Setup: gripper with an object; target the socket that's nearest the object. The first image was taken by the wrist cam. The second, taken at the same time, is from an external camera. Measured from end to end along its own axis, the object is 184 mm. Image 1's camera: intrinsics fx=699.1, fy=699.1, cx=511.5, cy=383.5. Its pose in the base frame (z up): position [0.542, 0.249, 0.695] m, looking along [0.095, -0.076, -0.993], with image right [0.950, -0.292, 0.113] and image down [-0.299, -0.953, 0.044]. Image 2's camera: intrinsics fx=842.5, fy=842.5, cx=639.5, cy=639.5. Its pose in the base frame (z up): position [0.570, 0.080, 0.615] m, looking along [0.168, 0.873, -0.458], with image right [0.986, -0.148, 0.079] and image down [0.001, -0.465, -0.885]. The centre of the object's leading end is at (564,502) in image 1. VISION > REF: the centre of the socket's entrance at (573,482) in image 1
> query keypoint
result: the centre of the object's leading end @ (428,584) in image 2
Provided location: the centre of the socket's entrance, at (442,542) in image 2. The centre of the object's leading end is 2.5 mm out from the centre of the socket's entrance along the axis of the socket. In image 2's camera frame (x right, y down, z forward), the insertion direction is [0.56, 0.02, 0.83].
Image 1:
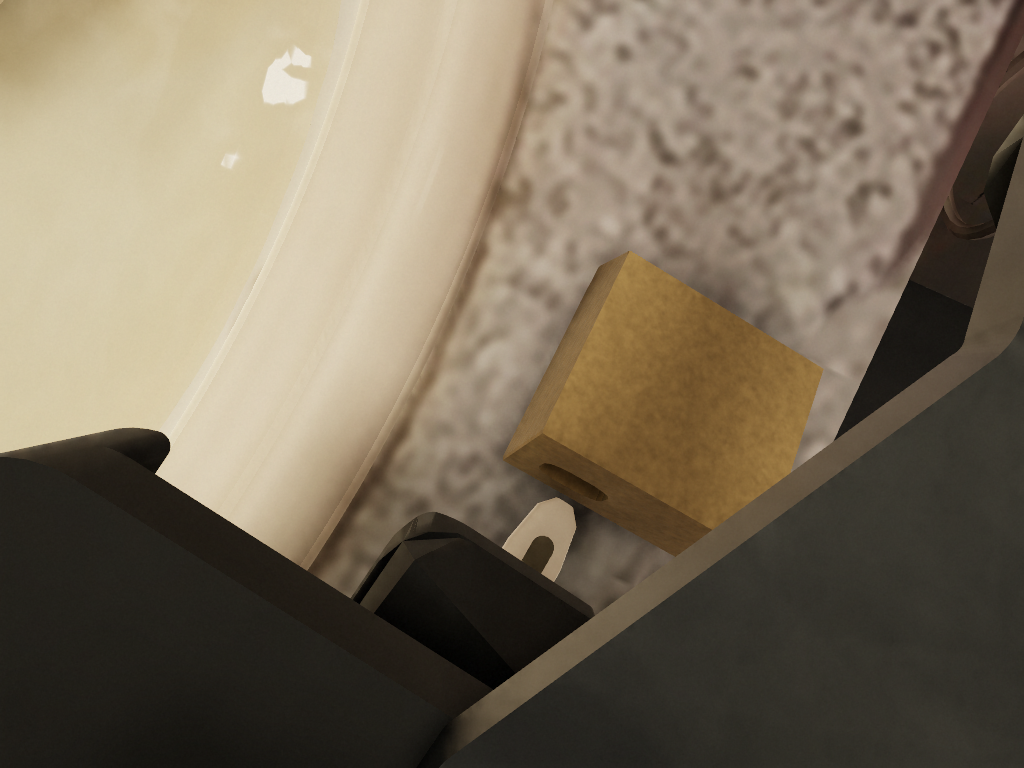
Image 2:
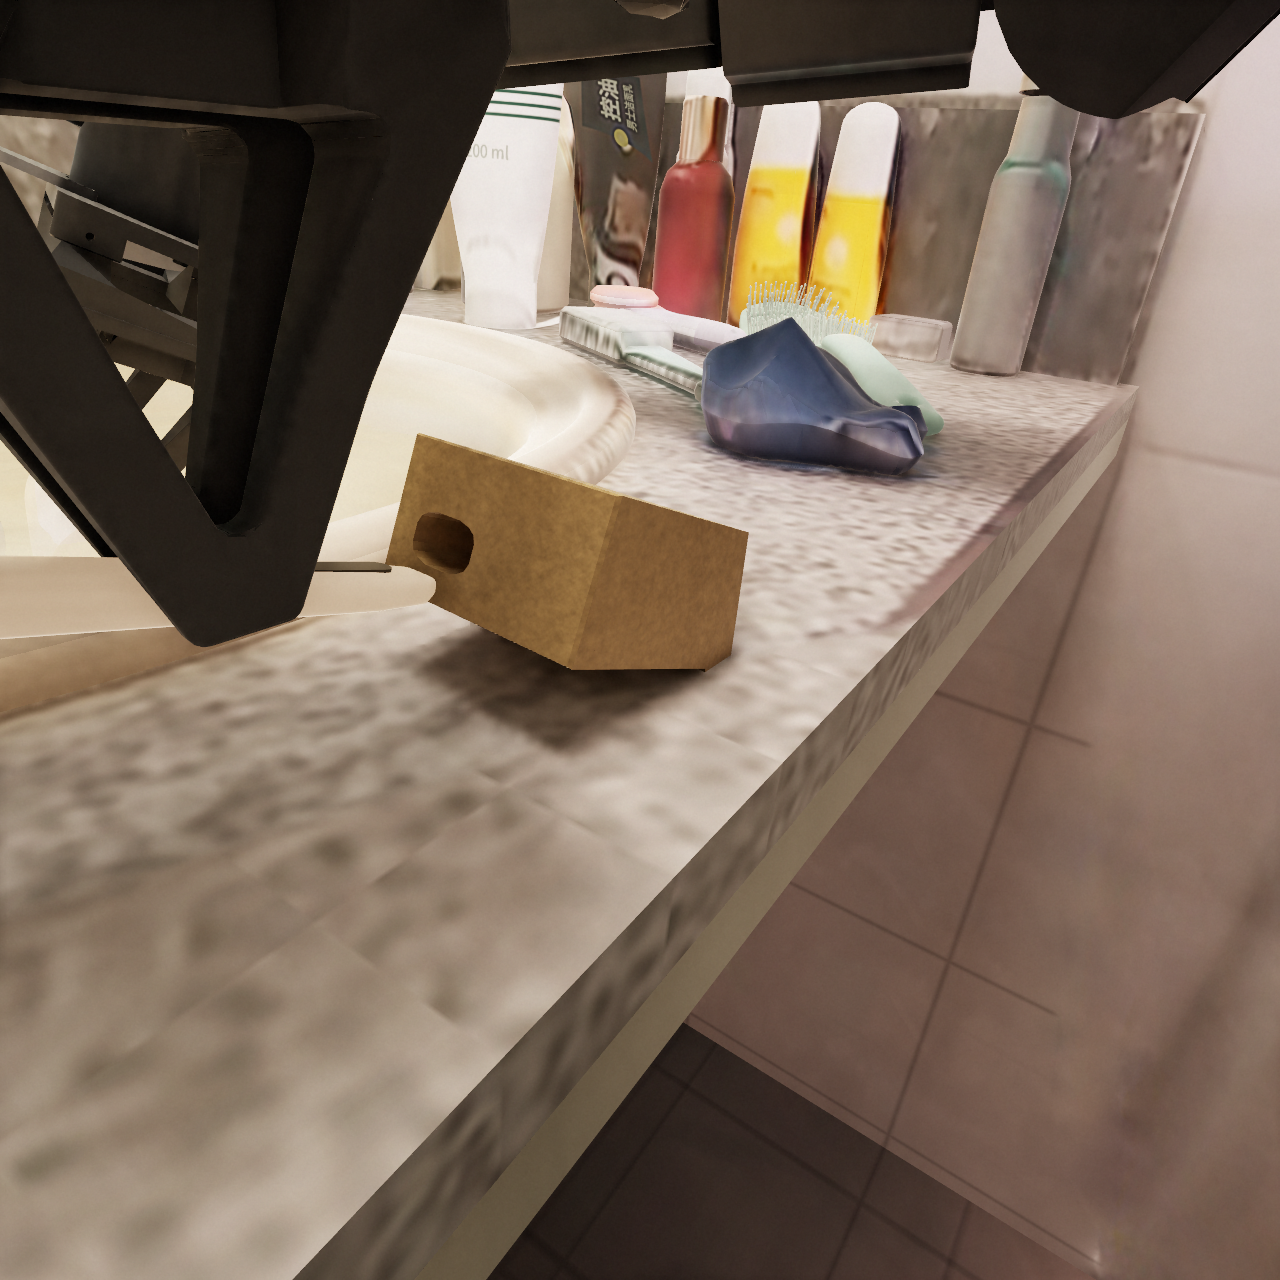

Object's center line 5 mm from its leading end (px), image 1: (551,523)
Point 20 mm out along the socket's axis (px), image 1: (530,577)
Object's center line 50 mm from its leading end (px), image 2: (85,595)
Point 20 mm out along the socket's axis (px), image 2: (342,526)
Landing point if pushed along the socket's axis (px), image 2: (439,586)
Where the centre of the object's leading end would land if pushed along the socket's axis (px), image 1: (569,492)

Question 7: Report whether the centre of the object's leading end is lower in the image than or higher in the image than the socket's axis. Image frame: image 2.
Lower

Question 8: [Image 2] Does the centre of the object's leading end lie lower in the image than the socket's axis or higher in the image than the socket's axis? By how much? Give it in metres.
Lower, 0.007 m

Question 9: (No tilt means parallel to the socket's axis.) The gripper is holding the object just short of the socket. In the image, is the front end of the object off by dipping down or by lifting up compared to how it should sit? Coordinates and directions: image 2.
up

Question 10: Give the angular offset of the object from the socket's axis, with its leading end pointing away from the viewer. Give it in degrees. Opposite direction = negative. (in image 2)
-6

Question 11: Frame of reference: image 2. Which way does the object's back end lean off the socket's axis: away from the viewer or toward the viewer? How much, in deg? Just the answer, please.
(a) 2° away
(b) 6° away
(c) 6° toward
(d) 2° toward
b
